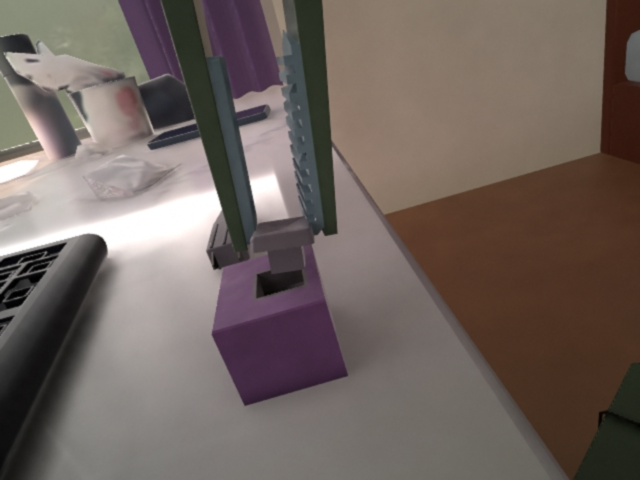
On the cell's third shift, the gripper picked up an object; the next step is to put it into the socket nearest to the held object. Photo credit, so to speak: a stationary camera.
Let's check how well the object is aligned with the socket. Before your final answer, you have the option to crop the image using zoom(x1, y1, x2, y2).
zoom(240, 220, 380, 360)
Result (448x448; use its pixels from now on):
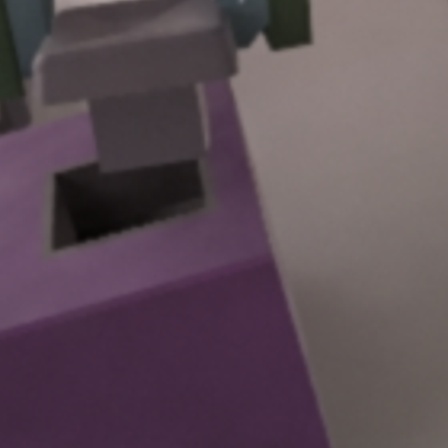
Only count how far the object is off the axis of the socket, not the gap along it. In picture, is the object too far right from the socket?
Yes
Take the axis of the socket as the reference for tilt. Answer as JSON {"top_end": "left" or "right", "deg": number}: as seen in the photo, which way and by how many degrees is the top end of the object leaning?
{"top_end": "right", "deg": 7.8}
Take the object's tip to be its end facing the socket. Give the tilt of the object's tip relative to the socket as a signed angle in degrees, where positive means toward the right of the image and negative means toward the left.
-7.8°
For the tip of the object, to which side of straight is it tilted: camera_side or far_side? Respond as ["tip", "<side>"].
["tip", "camera_side"]
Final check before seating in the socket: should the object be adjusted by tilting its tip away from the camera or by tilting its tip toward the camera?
It should be adjusted by tilting its tip 8.6° away from the camera.
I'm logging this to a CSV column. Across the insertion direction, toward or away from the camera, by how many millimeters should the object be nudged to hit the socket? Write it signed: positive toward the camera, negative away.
-4.8
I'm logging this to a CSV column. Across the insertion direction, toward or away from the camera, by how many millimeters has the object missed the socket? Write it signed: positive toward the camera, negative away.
4.8
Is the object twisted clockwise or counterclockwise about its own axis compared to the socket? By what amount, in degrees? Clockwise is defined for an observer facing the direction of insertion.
clockwise, 3.8°
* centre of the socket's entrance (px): (126,189)
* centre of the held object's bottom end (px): (157,147)
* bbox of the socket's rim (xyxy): [51, 133, 206, 252]
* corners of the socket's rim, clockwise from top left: (53,173), (193,133), (206,207), (51,252)
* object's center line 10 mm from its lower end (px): (136,33)
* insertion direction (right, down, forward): [0.25, 0.87, 0.43]
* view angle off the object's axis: 71.3°
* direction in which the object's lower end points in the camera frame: [0.15, 0.95, 0.27]
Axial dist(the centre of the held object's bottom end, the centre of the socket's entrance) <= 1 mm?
no
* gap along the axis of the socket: 5.5 mm
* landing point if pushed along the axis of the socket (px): (174,201)
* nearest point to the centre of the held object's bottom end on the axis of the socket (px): (107,137)
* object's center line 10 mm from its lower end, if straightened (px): (122,43)
